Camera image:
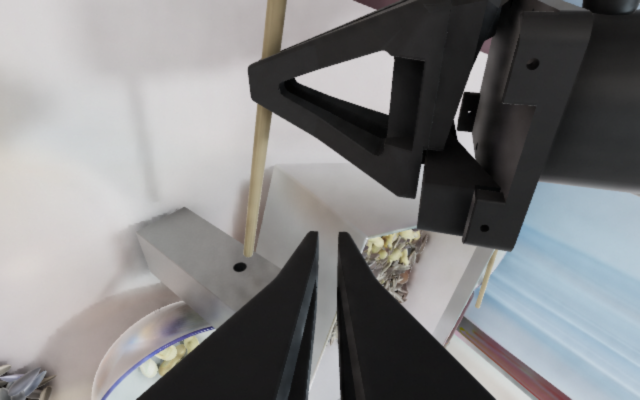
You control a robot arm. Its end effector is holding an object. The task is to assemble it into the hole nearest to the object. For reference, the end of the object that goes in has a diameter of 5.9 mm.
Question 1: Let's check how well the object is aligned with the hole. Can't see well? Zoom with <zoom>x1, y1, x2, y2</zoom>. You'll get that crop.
<zoom>200, 210, 300, 310</zoom>
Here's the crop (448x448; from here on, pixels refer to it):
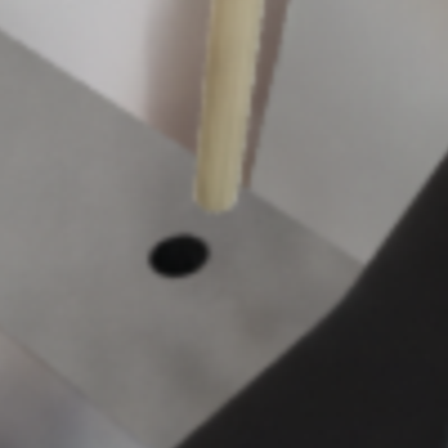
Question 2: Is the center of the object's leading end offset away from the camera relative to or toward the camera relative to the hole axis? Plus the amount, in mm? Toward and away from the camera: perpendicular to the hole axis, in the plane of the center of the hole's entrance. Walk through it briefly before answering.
Leading end at (214, 202), hole at (179, 255)
Gap along the axis ≈ 11.6 mm
Pushed straight in, it lands at (224, 265)
Its miss has a component of 17.9 px toward the camera
Scale that way ≈ 5.21 px/mm
Offset = 17.9 / 5.21 = 3.4 mm
=> 3.4 mm toward
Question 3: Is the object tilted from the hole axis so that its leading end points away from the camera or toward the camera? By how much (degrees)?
4° away
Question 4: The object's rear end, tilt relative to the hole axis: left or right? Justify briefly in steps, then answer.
Leading end at (214, 202)
20 mm back along its center line: (227, 88)
If it were straight, that would be at (197, 83)
The difference has a component of 29.3 px right
At about 8.25 px/mm, that's 29.3 / 8.25 = 3.6 mm
Its rear end leans asin(3.6 / 20) = 10° that way, so its leading end points left
=> Right
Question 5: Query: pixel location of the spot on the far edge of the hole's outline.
(176, 237)
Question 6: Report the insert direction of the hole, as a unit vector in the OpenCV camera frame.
[0.00, 0.82, 0.57]
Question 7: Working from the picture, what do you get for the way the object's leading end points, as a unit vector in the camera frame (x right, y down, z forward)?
[-0.19, 0.79, 0.58]
